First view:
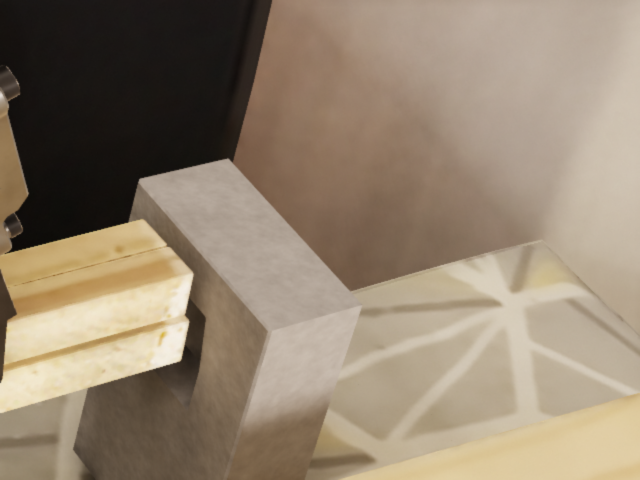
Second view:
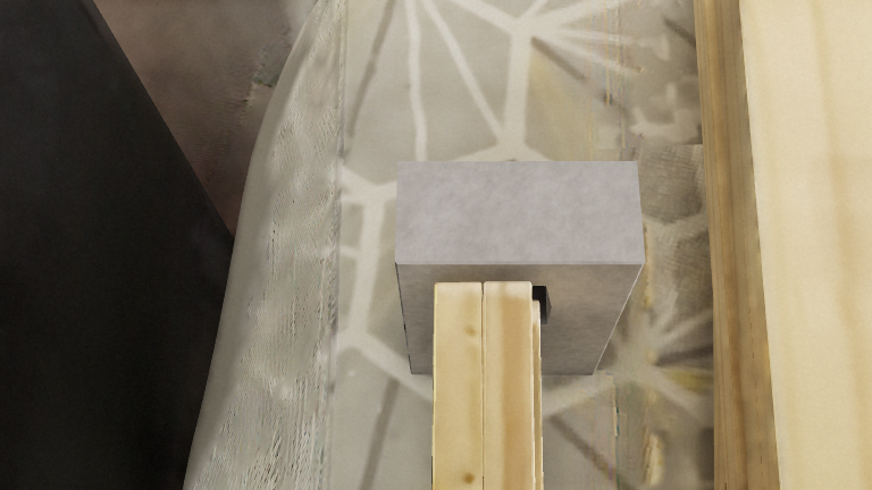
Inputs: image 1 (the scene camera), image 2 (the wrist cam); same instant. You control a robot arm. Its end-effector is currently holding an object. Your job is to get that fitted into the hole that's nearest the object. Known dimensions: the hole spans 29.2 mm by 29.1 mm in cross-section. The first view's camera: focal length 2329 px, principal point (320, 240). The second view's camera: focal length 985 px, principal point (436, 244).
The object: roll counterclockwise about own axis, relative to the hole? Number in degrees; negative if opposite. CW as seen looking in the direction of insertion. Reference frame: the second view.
3

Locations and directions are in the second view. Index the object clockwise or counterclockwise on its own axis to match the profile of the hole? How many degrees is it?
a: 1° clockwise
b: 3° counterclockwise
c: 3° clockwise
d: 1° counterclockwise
c

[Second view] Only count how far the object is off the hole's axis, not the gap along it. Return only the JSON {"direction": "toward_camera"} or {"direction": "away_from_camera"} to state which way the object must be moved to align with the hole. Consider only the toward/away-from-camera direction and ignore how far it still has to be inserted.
{"direction": "away_from_camera"}

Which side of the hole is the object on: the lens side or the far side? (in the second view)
the lens side
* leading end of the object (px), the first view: (163, 288)

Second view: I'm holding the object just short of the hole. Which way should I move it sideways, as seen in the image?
Right.

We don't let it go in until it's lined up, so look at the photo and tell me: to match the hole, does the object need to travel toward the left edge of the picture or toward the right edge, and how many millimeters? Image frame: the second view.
Toward the right edge, 2 mm
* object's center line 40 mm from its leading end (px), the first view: (22, 327)
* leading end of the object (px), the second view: (488, 298)
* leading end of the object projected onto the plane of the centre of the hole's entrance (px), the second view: (488, 288)
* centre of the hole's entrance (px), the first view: (168, 331)
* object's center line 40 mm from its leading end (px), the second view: (489, 458)
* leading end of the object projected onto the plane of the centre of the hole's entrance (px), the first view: (172, 286)
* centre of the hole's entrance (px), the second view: (496, 305)

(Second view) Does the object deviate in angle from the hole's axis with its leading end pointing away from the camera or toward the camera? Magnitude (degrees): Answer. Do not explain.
toward, 1°
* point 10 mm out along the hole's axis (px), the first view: (135, 340)
